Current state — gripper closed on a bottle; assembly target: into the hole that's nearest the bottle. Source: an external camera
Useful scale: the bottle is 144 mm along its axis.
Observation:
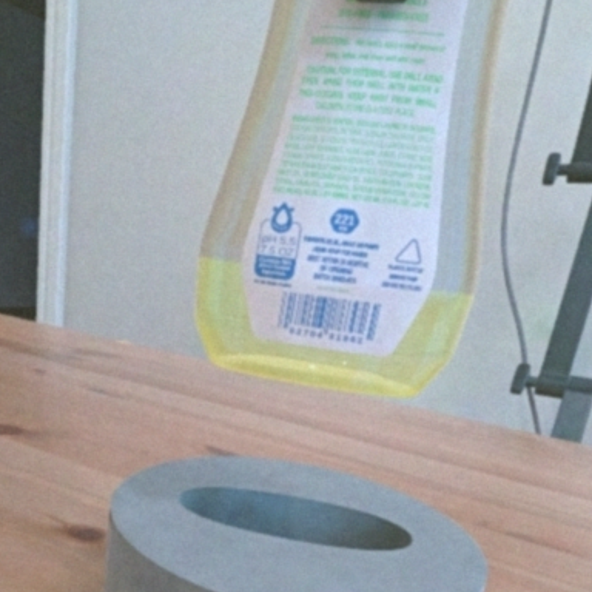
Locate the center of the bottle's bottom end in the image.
(311, 375)

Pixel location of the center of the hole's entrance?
(292, 516)

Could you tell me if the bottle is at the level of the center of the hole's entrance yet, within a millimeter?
No

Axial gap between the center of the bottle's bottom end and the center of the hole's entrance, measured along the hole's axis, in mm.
48.6 mm

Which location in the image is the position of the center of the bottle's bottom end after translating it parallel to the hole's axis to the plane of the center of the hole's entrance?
(284, 522)

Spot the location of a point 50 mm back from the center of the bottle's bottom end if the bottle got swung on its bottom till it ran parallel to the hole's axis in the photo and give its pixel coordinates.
(345, 194)

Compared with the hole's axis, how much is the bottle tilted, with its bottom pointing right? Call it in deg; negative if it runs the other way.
-1

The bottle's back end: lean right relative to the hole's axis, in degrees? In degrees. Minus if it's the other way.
1

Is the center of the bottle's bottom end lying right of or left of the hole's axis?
Left

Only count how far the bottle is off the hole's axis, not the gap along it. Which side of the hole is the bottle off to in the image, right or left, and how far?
Left, 2.2 mm

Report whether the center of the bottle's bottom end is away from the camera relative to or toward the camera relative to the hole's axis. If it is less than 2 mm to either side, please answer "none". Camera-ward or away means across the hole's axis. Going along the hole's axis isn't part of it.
Toward

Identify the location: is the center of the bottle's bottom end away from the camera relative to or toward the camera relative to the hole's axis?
Toward
